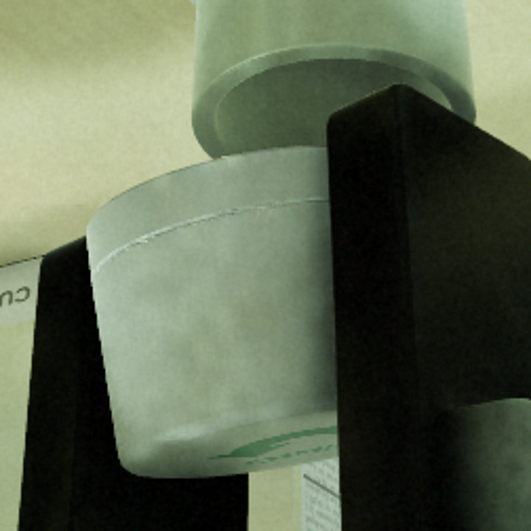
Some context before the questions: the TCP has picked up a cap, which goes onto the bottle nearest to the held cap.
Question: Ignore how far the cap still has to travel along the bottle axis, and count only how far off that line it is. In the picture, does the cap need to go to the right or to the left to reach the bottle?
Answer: It needs to go to the right.

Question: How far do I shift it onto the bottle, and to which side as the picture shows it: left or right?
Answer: 6.8 mm to the right

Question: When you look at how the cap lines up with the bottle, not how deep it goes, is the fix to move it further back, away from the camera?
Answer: No

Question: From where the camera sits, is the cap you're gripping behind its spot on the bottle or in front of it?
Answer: Behind

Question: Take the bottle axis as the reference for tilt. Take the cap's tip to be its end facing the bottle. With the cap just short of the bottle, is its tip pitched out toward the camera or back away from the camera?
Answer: Out toward the camera

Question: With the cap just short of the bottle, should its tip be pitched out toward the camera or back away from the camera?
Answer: Back away from the camera

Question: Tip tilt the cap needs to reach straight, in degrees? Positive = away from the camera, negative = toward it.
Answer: +10.9°

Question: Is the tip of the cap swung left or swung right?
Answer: It's swung left.

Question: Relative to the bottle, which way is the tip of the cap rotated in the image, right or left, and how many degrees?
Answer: Left, 9.6 degrees
